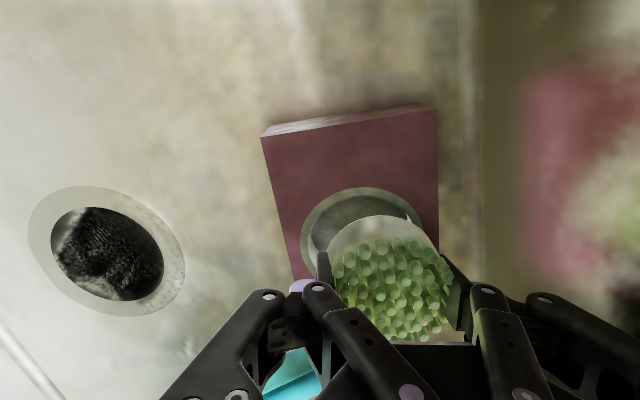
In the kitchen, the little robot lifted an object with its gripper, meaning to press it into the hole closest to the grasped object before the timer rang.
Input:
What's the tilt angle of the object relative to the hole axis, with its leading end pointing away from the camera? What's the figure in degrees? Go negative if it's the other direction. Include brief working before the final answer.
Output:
If it were straight, the object would be seen about 35° from end-on
It's seen about 36° from end-on
Its rear end leans 36 - 35 = 1° further from the camera, so its leading end points nearer to the camera
Final answer: -1
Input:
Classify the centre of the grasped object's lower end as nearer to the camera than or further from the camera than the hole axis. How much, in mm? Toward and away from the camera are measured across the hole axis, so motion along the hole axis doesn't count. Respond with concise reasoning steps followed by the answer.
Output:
Leading end at (377, 260), hole at (361, 244)
Gap along the axis ≈ 8.3 mm
Pushed straight in, it lands at (375, 252)
Its miss has a component of 9.9 px further from the camera
Scale that way ≈ 1.45 px/mm
Offset = 9.9 / 1.45 = 6.8 mm
Final answer: 6.8 mm further
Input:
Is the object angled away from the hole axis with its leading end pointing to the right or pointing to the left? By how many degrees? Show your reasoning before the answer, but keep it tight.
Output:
Leading end at (377, 260)
30 mm back along its center line: (387, 297)
If it were straight, that would be at (386, 296)
The difference has a component of 1.1 px to the right
At about 2.13 px/mm, that's 1.1 / 2.13 = 0.5 mm
Its rear end leans asin(0.5 / 30) = 1° that way, so its leading end points to the left
Final answer: 1° left
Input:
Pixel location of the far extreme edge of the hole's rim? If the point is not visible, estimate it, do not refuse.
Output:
(371, 287)
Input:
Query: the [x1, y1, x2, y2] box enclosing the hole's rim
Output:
[307, 195, 415, 288]
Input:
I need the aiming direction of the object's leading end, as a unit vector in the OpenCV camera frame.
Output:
[0.00, -0.40, 0.92]
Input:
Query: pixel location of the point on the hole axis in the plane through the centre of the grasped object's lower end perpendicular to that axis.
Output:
(362, 252)
